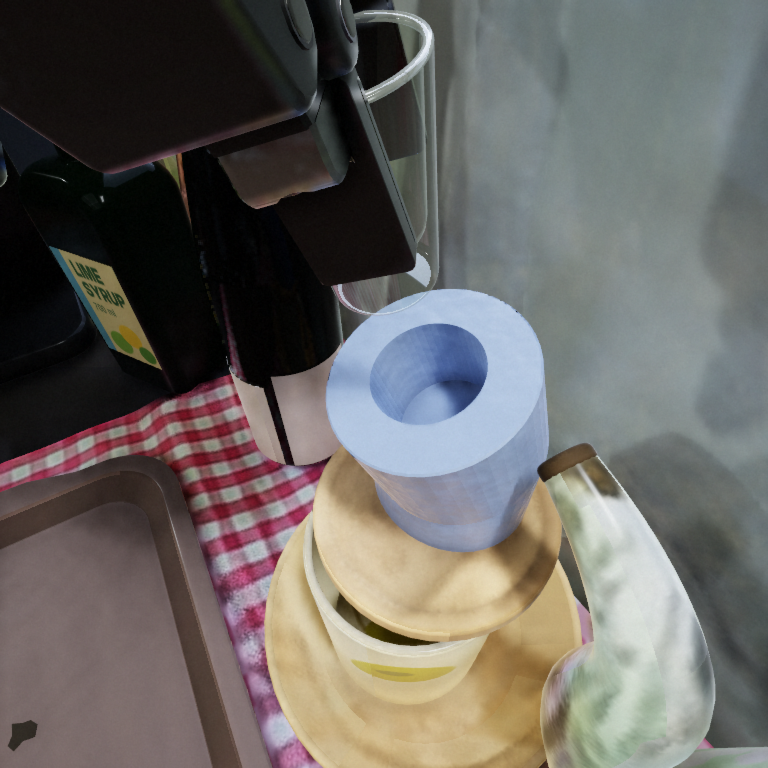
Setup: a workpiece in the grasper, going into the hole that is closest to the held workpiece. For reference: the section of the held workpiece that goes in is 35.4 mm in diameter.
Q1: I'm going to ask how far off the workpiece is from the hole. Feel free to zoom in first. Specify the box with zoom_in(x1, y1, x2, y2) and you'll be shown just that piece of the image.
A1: zoom_in(300, 140, 620, 460)
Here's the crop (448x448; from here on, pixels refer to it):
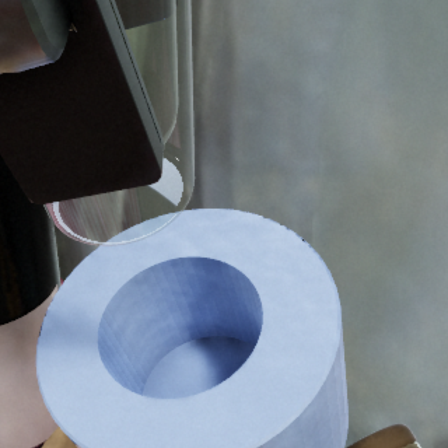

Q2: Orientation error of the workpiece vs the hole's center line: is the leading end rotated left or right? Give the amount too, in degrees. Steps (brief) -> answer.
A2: Leading end at (121, 194)
10 mm back along its center line: (110, 156)
If it were straight, that would be at (104, 157)
The difference has a component of 6.1 px right
At about 5.28 px/mm, that's 6.1 / 5.28 = 1.2 mm
Its rear end leans asin(1.2 / 10) = 7° that way, so its leading end points left
So: left, 7 deg

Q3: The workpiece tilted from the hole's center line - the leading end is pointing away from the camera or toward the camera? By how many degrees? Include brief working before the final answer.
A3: If it were straight, the workpiece would be seen about 49° from end-on
It's seen about 47° from end-on
Its rear end leans 49 - 47 = 2° toward the camera, so its leading end points away from the camera
So: away, 2 deg

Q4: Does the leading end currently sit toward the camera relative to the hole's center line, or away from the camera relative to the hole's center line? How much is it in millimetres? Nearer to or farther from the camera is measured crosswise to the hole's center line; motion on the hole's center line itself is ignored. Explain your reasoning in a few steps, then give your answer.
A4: Leading end at (121, 194), hole at (177, 323)
Gap along the axis ≈ 22.8 mm
Pushed straight in, it lands at (151, 263)
Its miss has a component of 64.5 px away from the camera
Scale that way ≈ 3.46 px/mm
Offset = 64.5 / 3.46 = 18.6 mm
So: away, 18.6 mm
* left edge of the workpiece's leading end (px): (51, 219)
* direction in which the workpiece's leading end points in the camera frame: [0.20, 0.54, 0.82]
